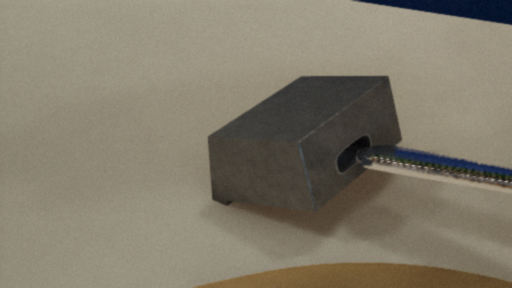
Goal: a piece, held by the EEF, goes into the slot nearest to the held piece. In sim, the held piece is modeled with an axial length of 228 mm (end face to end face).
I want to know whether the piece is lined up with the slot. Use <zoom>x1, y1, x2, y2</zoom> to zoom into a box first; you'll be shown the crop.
<zoom>292, 50, 512, 270</zoom>
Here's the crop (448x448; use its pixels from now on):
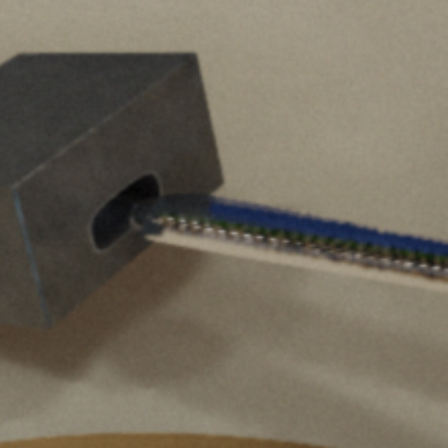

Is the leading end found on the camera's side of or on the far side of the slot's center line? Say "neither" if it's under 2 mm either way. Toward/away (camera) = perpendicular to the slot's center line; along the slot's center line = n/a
far side

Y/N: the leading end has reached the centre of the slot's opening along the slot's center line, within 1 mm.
yes

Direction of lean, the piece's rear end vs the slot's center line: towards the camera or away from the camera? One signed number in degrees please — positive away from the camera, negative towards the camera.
+4.4

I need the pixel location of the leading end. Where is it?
(141, 209)

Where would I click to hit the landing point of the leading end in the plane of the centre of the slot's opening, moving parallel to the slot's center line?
(139, 209)

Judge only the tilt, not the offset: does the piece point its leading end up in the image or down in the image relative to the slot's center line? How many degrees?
6.0° up

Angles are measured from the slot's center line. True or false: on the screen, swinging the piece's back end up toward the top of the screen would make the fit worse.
False

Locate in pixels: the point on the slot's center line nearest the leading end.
(128, 210)

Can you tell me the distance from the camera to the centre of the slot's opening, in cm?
31.4 cm

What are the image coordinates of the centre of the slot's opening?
(126, 209)
